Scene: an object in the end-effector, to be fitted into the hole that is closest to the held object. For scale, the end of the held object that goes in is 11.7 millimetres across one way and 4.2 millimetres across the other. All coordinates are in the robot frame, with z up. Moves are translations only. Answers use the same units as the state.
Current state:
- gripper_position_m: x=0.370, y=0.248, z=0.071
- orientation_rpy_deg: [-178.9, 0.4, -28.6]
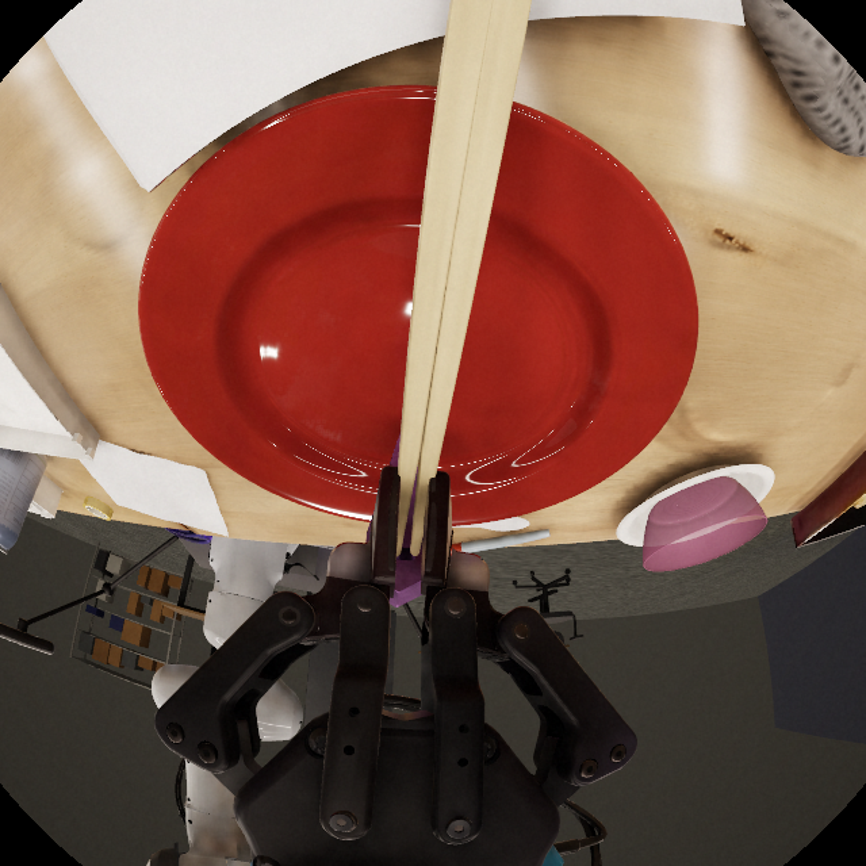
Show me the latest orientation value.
[-178.9, 0.4, -28.6]
